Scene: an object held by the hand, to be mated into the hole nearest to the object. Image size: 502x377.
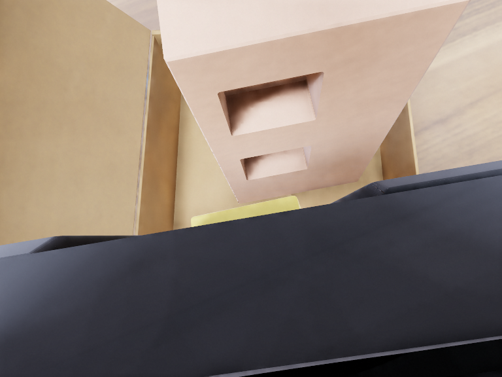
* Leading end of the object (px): (253, 219)
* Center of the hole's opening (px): (272, 107)
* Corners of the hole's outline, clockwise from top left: (216, 92), (324, 71), (316, 119), (231, 136)
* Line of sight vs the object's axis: 73°
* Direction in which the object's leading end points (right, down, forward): [-0.14, -0.92, 0.37]
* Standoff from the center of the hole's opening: 38.2 mm
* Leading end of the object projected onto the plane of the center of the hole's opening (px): (234, 106)
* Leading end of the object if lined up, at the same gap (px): (294, 215)
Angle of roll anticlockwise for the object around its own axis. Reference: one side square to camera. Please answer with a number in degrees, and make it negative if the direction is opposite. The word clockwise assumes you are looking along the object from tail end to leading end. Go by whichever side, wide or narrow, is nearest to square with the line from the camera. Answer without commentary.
10
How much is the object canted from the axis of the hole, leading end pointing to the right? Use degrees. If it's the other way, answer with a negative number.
1
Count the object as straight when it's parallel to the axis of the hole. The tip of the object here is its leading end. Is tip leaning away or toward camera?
away
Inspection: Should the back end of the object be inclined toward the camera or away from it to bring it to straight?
The back end should be inclined 5° away from the camera.
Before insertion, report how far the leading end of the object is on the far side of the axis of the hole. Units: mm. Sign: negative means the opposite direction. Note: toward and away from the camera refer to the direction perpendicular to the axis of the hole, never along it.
-6.0
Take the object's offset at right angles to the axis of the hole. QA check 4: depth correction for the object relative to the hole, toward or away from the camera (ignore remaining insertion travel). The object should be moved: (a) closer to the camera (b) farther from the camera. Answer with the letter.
b
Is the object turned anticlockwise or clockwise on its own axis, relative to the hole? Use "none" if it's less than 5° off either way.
Anticlockwise
